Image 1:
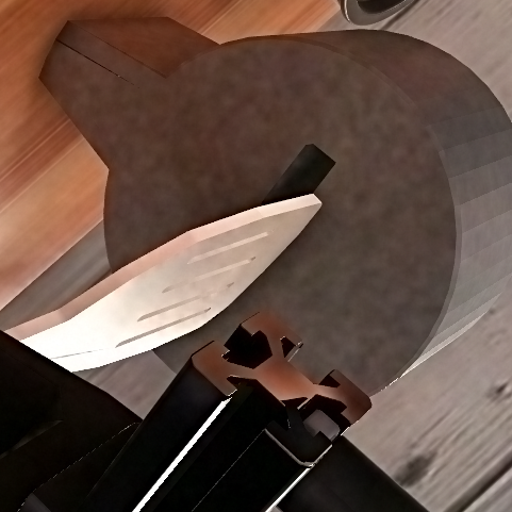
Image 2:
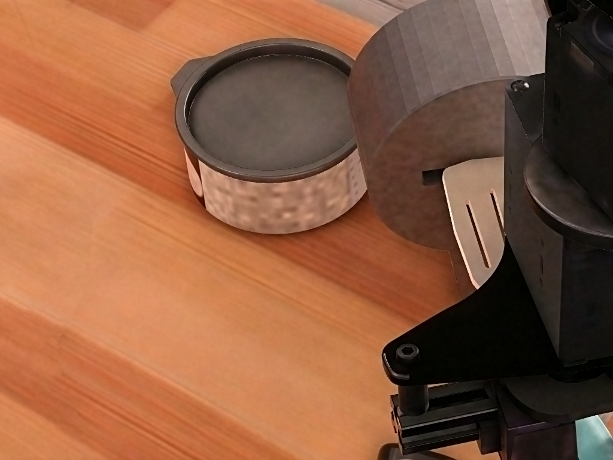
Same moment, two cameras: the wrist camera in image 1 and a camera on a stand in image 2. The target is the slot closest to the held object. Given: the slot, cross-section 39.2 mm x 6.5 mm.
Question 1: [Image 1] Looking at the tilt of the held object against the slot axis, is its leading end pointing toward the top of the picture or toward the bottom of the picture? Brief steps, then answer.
Leading end at [267, 259]
50 mm back along its center line: [103, 313]
If it were straight, that would be at [111, 320]
The difference has a component of 9.0 px toward the top of the picture
At about 6.58 px/mm, that's 9.0 / 6.58 = 1.4 mm
Its tail end leans asin(1.4 / 50) = 2° that way, so its leading end points toward the bottom of the picture
Answer: Down
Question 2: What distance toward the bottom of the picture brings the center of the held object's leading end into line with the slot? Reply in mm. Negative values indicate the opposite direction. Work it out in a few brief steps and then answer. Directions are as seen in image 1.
Leading end at [267, 259], slot at [258, 235]
Gap along the axis ≈ 0.5 mm
Pushed straight in, it lands at [268, 258]
Its miss has a component of 25.7 px toward the bottom of the picture
Scale that way ≈ 5.36 px/mm
Offset = 25.7 / 5.36 = 4.8 mm
Answer: -4.8
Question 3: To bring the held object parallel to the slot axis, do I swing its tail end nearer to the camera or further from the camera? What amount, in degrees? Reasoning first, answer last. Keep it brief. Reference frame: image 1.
Leading end at [267, 259]
50 mm back along its center line: [103, 313]
If it were straight, that would be at [111, 320]
The difference has a component of 4.9 px further from the camera
At about 5.21 px/mm, that's 4.9 / 5.21 = 0.9 mm
Its tail end leans asin(0.9 / 50) = 1° that way, so its leading end points nearer to the camera
Answer: Nearer, 1°
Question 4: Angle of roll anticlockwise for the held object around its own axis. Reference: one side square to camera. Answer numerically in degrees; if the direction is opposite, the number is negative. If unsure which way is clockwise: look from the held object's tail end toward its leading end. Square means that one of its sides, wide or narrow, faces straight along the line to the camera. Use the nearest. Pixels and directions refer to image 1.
26
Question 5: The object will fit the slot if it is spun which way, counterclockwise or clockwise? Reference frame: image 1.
counterclockwise
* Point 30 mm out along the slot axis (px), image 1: [171, 265]
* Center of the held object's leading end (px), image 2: [496, 159]
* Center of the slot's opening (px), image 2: [488, 169]
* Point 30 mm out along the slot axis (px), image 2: [512, 245]
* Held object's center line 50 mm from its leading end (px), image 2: [538, 293]
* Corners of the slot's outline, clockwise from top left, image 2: [422, 171], [556, 152], [554, 167], [422, 187]
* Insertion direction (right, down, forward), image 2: [-0.14, -0.73, 0.67]
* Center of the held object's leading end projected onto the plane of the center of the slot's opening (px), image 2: [496, 158]
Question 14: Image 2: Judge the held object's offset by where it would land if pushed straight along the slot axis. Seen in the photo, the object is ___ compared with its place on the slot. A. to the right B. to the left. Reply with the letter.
A
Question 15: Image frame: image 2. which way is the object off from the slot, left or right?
right
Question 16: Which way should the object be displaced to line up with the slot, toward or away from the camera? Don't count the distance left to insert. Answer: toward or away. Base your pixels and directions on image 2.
away
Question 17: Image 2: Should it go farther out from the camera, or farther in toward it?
Farther out from the camera, 3.7 mm.
